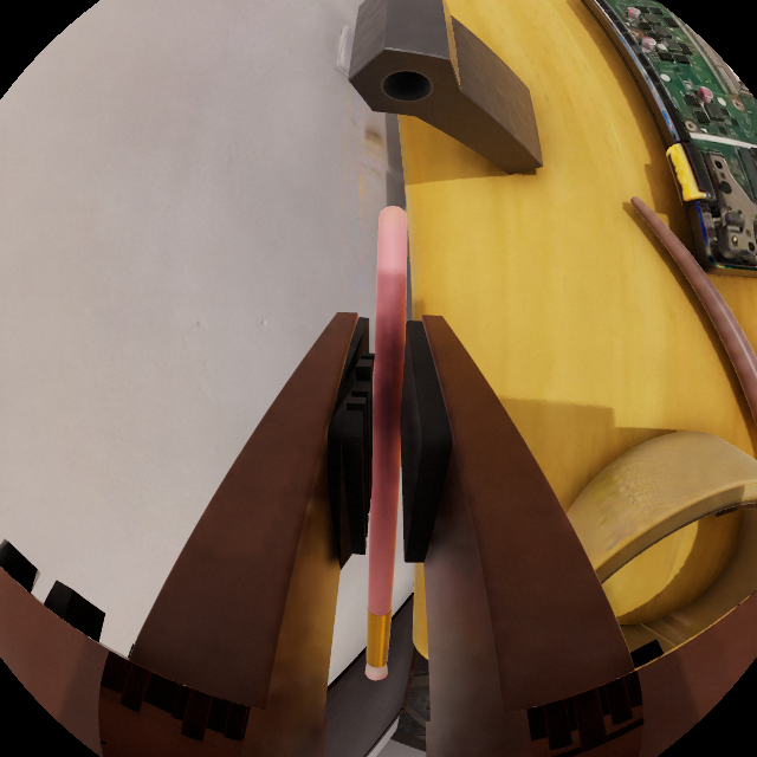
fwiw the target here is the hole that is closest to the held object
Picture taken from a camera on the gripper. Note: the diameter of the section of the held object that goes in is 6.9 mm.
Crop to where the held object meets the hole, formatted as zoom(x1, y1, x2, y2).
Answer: zoom(250, 0, 550, 300)
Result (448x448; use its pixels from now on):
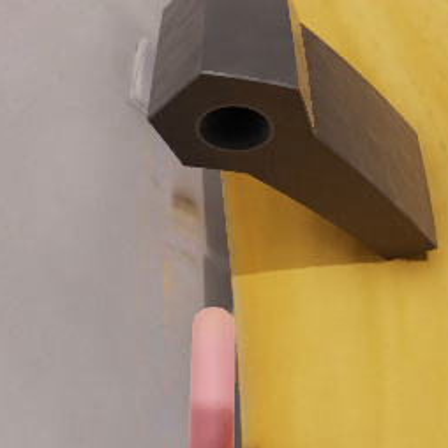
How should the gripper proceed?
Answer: Shift the held object 3 mm to the right and 12 mm toward the viewer. Then guide it straight in.
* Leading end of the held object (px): (214, 310)
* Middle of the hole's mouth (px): (234, 129)
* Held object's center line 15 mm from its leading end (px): (212, 397)
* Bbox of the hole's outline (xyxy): [198, 106, 270, 150]
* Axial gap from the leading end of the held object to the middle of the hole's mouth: 30 mm
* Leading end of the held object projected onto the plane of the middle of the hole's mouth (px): (218, 171)
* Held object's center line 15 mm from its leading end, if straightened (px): (211, 397)
